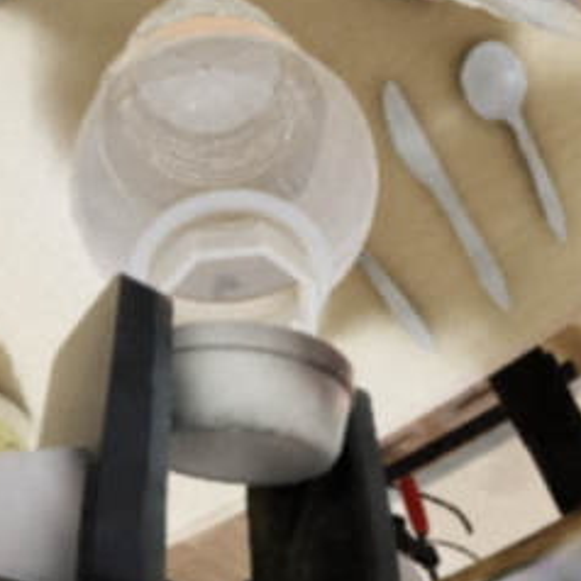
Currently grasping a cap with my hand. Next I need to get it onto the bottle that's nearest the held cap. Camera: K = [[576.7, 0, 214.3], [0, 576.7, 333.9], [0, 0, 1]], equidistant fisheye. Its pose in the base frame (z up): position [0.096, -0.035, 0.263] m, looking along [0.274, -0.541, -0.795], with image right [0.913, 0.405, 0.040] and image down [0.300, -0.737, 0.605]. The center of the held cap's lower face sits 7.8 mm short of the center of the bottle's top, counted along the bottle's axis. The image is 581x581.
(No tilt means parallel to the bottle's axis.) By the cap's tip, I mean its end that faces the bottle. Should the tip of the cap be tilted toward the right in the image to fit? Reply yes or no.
no

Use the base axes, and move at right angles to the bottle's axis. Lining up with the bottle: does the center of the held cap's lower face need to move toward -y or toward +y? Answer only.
+y

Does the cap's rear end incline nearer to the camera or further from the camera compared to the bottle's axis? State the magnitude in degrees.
Further, 22 degrees

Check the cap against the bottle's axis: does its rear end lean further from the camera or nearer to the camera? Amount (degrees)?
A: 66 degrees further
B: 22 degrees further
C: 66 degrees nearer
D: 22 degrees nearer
B

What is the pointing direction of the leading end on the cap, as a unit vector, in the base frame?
[-0.02, 0.42, -0.91]

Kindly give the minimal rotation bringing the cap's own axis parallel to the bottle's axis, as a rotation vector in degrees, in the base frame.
[-25, -1, 0]

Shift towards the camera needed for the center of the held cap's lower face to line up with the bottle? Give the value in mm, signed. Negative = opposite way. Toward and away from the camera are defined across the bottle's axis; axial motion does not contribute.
4

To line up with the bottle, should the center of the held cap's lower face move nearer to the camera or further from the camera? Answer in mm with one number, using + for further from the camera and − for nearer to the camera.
-4

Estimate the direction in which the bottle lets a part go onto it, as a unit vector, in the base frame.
[0.00, 0.00, -1.00]

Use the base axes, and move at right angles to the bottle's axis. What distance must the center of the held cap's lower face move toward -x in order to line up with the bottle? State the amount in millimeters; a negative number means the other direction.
2

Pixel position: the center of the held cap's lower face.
(241, 377)

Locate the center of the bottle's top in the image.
(236, 319)

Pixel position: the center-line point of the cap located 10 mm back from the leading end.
(233, 448)

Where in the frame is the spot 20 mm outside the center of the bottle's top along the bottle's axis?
(248, 424)

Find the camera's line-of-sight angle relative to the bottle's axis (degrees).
36 degrees

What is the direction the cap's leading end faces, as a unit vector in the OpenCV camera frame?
[0.11, -0.86, 0.49]

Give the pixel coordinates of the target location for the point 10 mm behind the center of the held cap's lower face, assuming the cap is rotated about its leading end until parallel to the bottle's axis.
(247, 432)

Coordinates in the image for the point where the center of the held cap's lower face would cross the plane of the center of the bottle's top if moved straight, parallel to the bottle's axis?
(236, 341)
